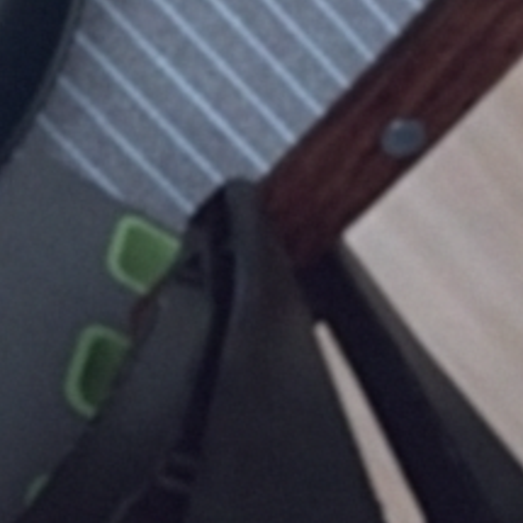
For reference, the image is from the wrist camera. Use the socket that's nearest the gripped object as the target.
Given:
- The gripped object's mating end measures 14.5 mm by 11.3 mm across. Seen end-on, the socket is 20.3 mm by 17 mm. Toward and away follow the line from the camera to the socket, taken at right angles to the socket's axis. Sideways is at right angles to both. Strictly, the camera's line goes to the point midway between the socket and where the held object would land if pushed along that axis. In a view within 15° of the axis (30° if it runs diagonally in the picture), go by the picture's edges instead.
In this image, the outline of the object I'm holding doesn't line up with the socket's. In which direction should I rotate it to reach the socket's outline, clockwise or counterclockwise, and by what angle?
Clockwise, 13.0°.

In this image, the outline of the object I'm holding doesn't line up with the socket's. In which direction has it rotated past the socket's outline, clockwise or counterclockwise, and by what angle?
Counterclockwise, 13.0°.

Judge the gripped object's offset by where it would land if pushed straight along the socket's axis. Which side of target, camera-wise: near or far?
Far.

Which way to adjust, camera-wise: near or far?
Near.

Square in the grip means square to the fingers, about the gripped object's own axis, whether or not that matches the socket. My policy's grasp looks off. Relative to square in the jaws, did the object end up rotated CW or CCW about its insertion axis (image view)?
CCW

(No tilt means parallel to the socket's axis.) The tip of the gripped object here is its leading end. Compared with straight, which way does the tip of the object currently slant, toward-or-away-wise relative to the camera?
Away from the camera

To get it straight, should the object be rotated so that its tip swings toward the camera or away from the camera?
Toward the camera
